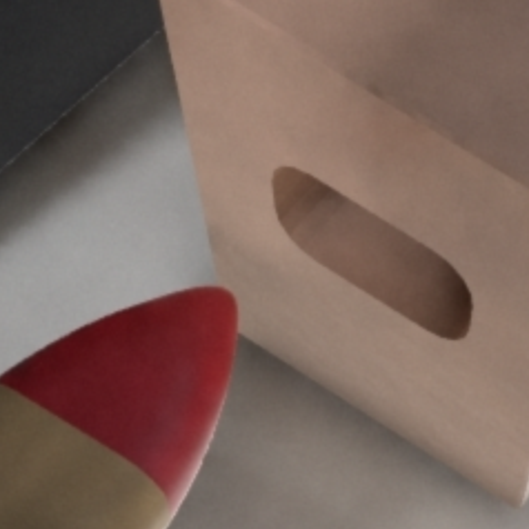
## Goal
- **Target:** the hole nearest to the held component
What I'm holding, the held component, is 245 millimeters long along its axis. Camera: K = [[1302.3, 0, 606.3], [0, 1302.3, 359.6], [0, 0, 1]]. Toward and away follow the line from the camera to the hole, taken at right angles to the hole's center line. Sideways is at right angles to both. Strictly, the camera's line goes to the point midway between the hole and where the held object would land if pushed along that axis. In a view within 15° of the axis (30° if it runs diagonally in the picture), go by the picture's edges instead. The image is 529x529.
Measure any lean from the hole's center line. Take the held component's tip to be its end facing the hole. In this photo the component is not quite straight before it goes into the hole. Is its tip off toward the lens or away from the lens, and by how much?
Away from the lens, 5°
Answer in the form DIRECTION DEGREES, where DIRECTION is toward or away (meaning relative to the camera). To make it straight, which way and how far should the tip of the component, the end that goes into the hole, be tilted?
toward 5
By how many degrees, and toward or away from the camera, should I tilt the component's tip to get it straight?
5 degrees, toward the camera.
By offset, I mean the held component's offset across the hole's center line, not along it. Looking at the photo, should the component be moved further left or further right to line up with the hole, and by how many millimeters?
Further right, 9.7 mm
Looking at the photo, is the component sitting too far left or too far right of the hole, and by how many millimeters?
Too far left, 9.7 mm
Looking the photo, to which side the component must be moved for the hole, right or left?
Right
